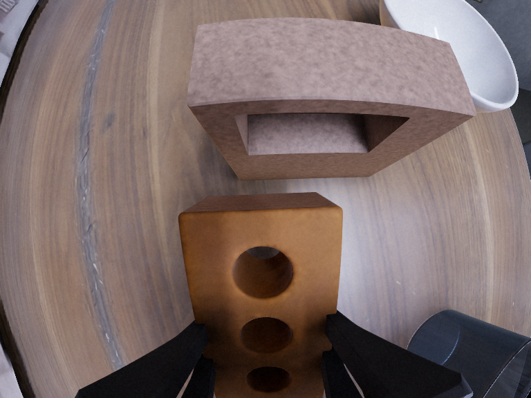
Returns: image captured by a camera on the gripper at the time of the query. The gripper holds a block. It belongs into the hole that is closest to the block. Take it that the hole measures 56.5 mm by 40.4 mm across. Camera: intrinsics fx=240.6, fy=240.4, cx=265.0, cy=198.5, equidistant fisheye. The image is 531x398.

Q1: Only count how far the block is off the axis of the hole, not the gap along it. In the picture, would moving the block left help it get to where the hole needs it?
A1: No
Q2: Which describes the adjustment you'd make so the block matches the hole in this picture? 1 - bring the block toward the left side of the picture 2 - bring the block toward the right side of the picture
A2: 2
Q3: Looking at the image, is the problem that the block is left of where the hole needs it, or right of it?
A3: It's left of it.
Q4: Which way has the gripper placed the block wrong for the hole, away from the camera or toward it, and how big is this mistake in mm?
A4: Away from the camera, 7.5 mm.
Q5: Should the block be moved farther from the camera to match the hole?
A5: No
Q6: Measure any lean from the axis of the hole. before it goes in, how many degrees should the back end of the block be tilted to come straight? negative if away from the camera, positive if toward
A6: +16°
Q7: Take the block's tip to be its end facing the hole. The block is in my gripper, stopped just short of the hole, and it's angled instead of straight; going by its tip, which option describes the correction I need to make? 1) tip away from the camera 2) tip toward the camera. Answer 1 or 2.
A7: 1
